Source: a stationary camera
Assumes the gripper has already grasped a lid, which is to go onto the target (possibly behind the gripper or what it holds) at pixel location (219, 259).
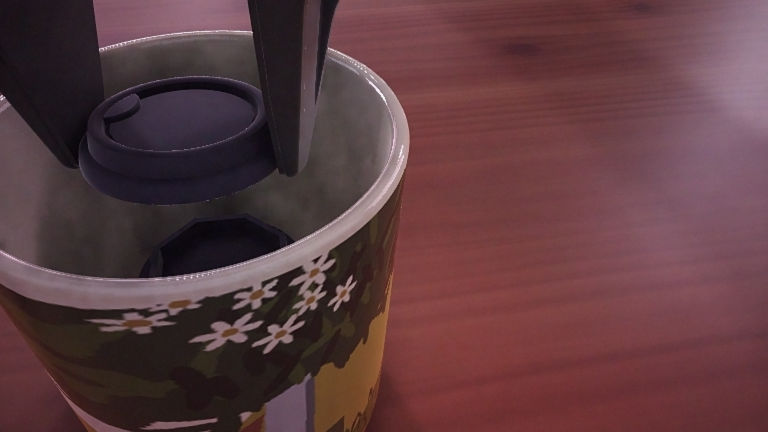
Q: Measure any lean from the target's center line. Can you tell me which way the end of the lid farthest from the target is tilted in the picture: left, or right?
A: Right
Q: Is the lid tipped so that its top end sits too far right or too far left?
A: right
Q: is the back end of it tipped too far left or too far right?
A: right
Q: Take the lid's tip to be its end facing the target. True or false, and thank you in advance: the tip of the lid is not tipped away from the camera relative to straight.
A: True
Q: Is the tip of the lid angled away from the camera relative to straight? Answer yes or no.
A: no
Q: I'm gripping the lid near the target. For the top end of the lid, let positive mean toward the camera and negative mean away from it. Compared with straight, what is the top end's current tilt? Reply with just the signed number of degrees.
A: -5
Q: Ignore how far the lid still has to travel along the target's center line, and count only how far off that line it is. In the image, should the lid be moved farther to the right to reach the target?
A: Yes
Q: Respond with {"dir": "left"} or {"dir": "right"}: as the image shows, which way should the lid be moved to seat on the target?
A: {"dir": "right"}
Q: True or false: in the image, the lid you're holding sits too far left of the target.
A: True
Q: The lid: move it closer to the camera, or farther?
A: Farther
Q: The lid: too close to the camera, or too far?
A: Too close
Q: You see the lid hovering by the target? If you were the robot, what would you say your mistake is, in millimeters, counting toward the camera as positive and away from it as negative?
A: +2.3 mm
